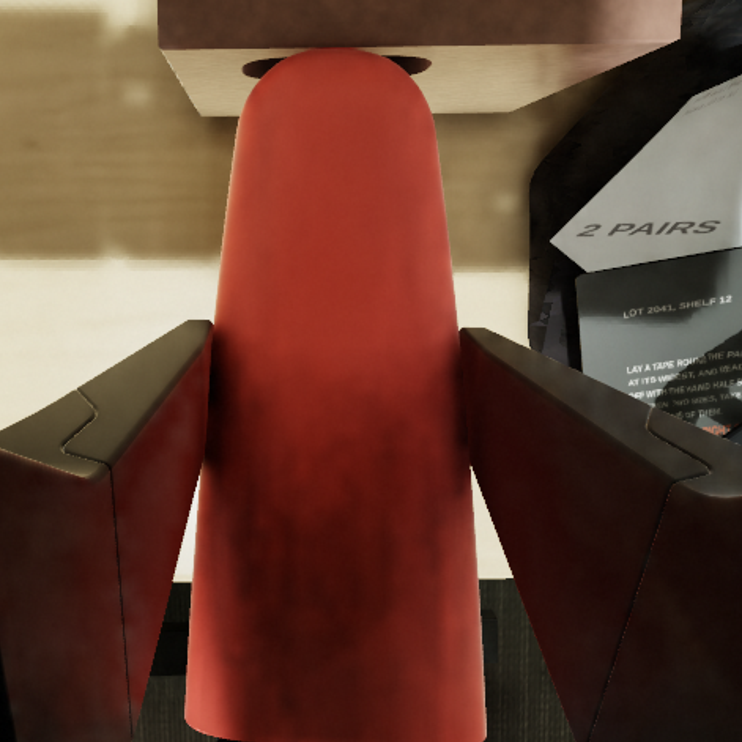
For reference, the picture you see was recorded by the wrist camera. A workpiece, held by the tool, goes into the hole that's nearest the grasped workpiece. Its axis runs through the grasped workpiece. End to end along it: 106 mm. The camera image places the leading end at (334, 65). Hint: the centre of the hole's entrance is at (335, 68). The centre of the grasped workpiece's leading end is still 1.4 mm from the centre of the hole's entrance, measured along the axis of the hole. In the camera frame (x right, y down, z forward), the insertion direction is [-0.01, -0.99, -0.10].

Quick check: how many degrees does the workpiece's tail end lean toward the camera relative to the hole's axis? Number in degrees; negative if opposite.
20
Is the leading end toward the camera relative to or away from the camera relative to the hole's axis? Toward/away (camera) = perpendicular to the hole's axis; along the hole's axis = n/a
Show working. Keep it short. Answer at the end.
Leading end at (334, 65), hole at (335, 68)
Gap along the axis ≈ 1.4 mm
Pushed straight in, it lands at (334, 57)
Its miss has a component of 11.6 px toward the camera
Scale that way ≈ 1.19 px/mm
Offset = 11.6 / 1.19 = 9.7 mm
Answer: Toward
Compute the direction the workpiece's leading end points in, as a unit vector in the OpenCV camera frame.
[0.03, -0.97, 0.25]
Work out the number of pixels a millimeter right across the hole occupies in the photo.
5.1
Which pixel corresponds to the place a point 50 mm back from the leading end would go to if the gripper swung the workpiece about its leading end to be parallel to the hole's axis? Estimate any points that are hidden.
(334, 336)
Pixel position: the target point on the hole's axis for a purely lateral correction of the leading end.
(335, 76)
